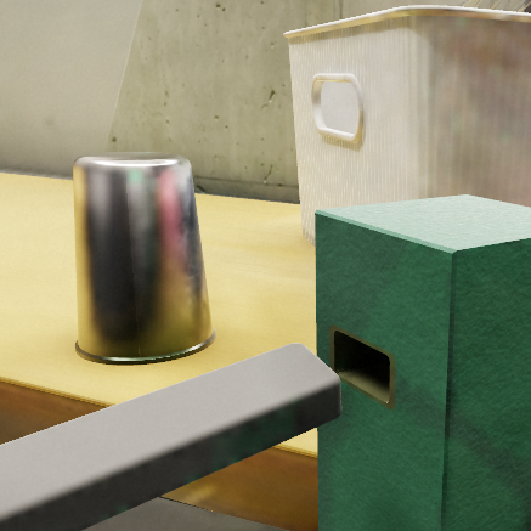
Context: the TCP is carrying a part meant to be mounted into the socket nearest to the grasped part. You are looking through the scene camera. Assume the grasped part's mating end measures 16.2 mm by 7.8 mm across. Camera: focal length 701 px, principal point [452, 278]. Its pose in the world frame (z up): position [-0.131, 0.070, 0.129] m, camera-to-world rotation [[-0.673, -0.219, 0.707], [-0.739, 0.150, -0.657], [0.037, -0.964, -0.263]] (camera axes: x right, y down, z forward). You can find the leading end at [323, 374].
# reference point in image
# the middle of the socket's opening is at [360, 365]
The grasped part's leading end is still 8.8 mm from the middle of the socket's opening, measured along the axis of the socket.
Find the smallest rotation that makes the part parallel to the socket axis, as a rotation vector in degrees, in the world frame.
[6, 0, 1]
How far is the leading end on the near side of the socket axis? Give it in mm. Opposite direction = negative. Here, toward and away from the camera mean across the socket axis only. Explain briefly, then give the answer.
Leading end at [323, 374], socket at [360, 365]
Gap along the axis ≈ 8.8 mm
Pushed straight in, it lands at [364, 363]
Its miss has a component of 4.7 px to the near side
Scale that way ≈ 2.94 px/mm
Offset = 4.7 / 2.94 = 1.6 mm
Answer: 1.6
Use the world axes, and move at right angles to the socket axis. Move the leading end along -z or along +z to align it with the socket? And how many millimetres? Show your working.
Move toward the bottom of the picture ≈ 0.1 mm, along [-0.45, 0.00, -0.89]
Move to the far side ≈ 1.6 mm, along [0.89, 0.00, -0.45]
z: 0.1 × -0.89 + 1.6 × -0.45 = -0.8 mm
Answer: 0.8 mm -z
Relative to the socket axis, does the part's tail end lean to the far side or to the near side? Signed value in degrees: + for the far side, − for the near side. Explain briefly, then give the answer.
Leading end at [323, 374]
30 mm back along its center line: [149, 442]
If it were straight, that would be at [148, 424]
The difference has a component of 3.9 px to the far side
At about 2.04 px/mm, that's 3.9 / 2.04 = 1.9 mm
Its tail end leans asin(1.9 / 30) = 4° that way, so its leading end points to the near side
Answer: 4
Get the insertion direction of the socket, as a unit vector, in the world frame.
[0.00, -1.00, 0.00]
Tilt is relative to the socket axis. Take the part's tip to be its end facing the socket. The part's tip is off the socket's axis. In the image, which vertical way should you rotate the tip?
Down
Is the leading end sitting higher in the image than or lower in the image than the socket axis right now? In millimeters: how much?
0.1 mm higher
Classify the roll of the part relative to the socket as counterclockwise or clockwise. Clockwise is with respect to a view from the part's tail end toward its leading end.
clockwise
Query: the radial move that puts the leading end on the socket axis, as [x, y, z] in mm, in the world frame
[1.4, 0.0, -0.8]
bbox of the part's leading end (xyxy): [299, 338, 349, 413]
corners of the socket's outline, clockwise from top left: [334, 328], [390, 356], [389, 404], [334, 373]
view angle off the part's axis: 65°
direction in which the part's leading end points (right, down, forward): [0.75, -0.25, 0.61]
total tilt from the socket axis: 6°
